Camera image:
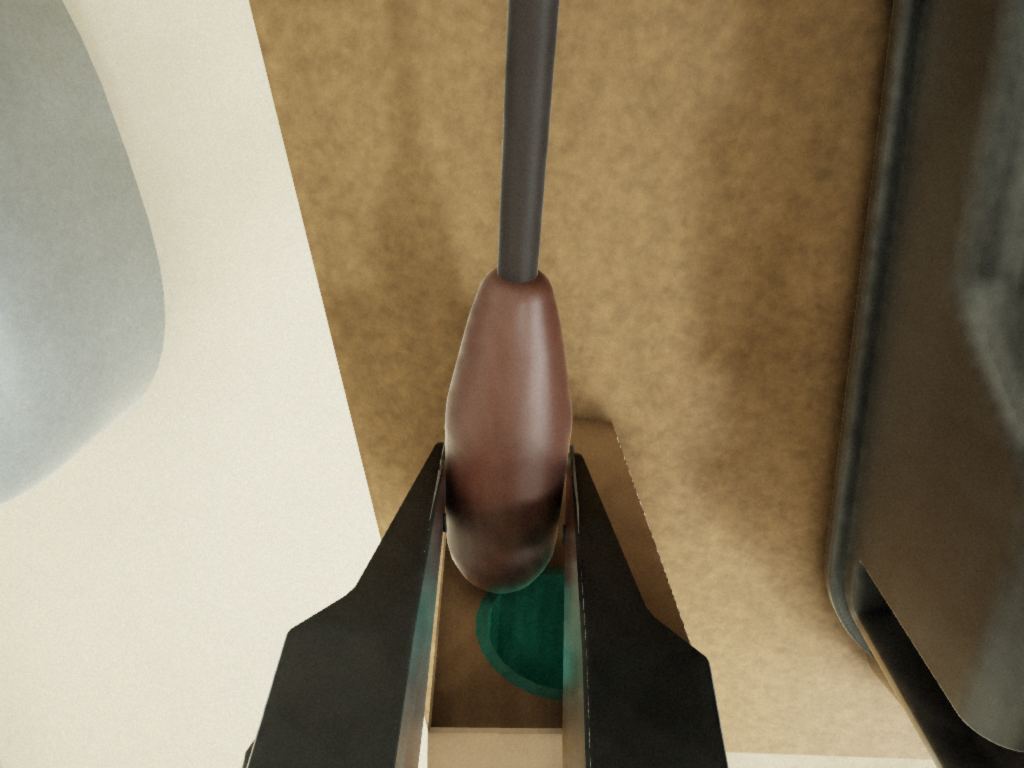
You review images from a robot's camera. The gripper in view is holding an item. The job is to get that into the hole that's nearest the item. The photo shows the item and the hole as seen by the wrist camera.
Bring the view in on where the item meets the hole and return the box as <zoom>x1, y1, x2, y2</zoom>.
<zoom>150, 148, 770, 768</zoom>
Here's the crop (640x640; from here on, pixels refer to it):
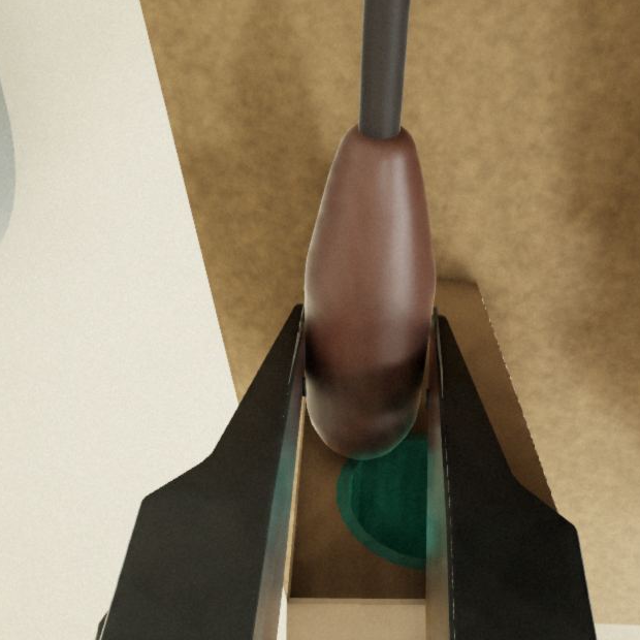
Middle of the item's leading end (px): (361, 430)
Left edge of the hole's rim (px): (348, 484)
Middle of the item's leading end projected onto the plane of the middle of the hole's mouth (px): (360, 440)

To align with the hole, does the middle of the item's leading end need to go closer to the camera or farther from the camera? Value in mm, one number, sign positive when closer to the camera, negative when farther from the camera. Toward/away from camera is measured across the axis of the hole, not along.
+9
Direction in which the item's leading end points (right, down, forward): [-0.05, 0.80, 0.59]

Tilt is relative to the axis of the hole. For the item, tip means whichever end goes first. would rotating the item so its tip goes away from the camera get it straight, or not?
no

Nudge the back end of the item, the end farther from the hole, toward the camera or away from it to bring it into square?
Away from it
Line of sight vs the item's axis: 38°
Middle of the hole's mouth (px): (423, 493)
